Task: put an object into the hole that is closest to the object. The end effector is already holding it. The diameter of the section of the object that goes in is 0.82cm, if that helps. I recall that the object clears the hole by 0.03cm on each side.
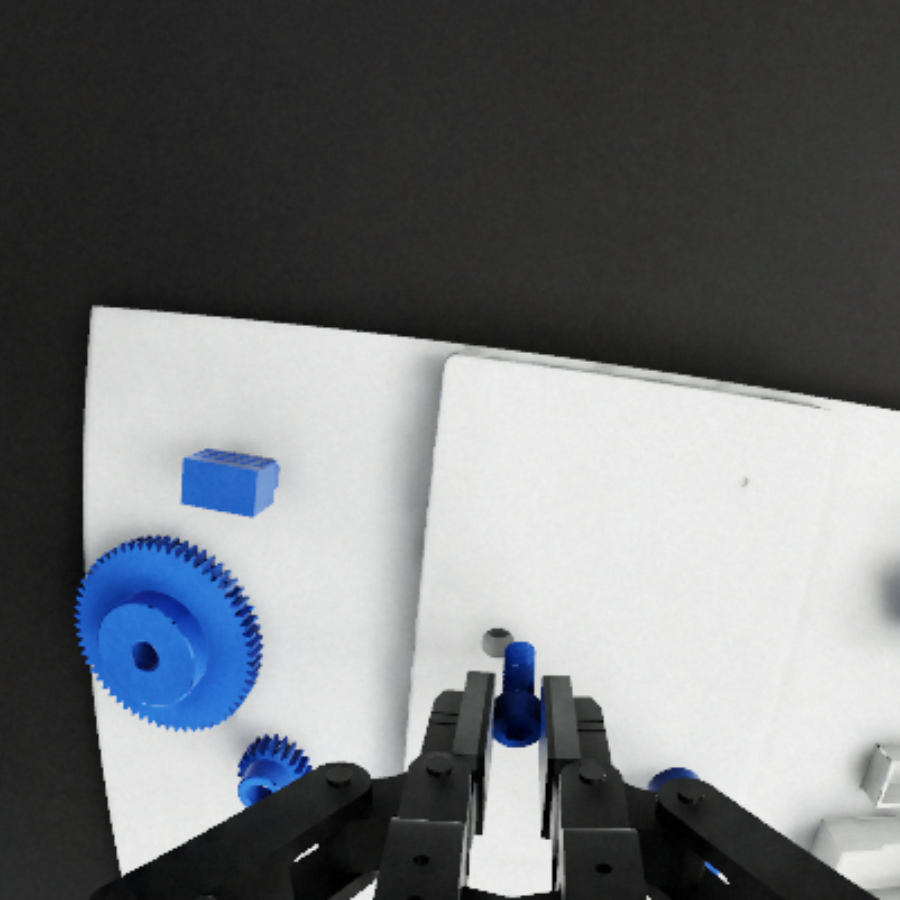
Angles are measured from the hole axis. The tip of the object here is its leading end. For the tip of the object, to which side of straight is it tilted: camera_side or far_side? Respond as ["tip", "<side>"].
["tip", "camera_side"]
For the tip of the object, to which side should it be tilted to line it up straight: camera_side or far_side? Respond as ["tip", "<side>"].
["tip", "far_side"]
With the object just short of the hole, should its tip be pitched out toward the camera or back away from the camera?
Back away from the camera
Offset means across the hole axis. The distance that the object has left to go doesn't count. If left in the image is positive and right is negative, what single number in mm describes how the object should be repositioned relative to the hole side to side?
+6.0 mm
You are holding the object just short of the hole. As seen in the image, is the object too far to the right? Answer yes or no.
Yes
